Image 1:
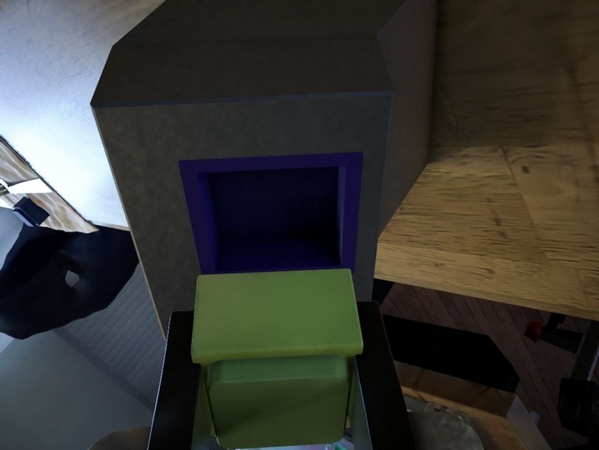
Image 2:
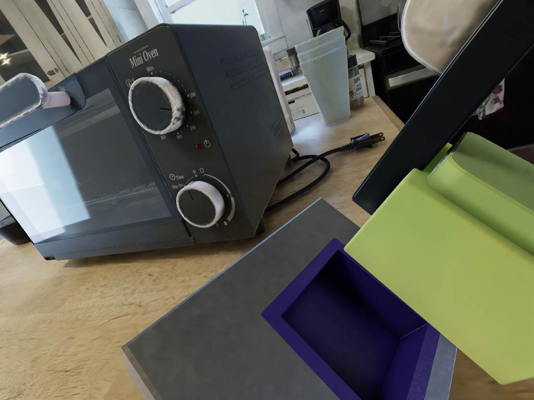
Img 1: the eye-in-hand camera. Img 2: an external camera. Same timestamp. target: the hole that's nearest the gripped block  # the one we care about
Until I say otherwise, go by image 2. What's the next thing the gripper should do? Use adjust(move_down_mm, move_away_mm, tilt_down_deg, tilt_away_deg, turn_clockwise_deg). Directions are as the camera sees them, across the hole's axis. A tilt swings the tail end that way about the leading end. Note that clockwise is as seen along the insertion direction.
adjust(0.4, 0.0, 0, -1, -1)
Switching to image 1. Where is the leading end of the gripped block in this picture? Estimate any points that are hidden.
[276, 318]
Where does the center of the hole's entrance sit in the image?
[275, 223]
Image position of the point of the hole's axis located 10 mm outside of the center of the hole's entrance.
[276, 250]
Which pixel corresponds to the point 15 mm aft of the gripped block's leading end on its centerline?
[278, 376]
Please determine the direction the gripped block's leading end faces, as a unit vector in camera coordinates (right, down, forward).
[-0.06, -0.68, 0.73]
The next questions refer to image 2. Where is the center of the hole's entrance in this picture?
[360, 320]
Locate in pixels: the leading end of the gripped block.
[431, 264]
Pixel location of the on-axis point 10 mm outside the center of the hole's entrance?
[379, 306]
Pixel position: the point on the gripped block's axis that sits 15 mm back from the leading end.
[490, 220]
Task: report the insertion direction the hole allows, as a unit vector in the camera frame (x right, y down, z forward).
[-0.28, 0.70, 0.66]
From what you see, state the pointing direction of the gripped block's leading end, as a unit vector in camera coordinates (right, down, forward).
[-0.30, 0.70, 0.65]
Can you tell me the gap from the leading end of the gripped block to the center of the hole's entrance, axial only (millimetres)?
31.1
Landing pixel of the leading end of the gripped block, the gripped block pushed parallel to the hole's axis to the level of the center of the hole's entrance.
[359, 318]
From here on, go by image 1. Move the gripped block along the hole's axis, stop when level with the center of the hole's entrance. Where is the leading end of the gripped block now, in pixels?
[273, 222]
